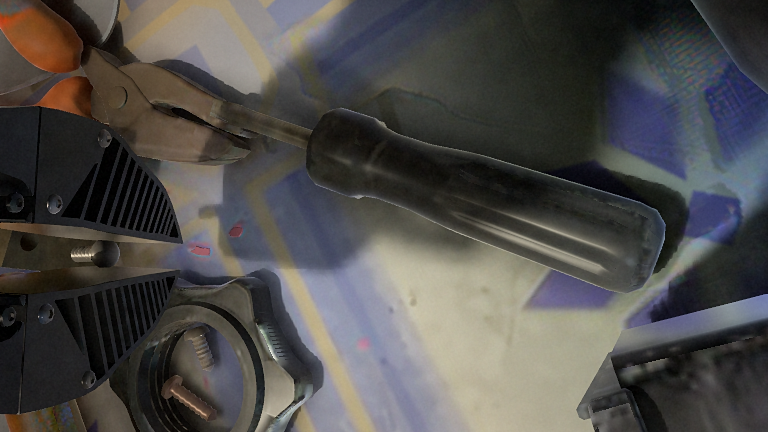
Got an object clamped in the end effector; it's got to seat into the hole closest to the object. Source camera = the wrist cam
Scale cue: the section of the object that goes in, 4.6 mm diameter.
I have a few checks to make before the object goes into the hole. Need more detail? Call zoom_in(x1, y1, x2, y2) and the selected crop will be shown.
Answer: zoom_in(0, 200, 160, 360)
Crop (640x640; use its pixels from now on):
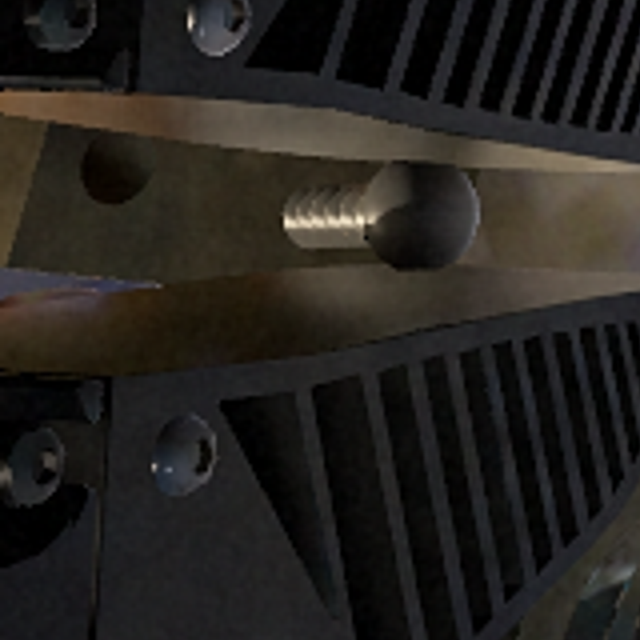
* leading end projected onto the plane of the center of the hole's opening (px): [109, 159]
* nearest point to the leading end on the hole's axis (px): [304, 222]
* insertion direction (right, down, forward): [-0.90, -0.20, 0.38]
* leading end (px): [295, 217]
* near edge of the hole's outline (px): [84, 153]
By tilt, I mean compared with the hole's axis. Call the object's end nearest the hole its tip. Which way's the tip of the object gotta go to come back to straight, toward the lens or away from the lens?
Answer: Toward
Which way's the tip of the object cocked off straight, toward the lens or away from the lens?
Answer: Away
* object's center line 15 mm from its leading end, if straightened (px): [451, 265]
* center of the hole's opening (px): [118, 164]
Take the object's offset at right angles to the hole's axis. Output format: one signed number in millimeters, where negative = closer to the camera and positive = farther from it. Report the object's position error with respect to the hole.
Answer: -1
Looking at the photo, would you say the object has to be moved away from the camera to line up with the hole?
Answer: Yes
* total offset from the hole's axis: 1 mm
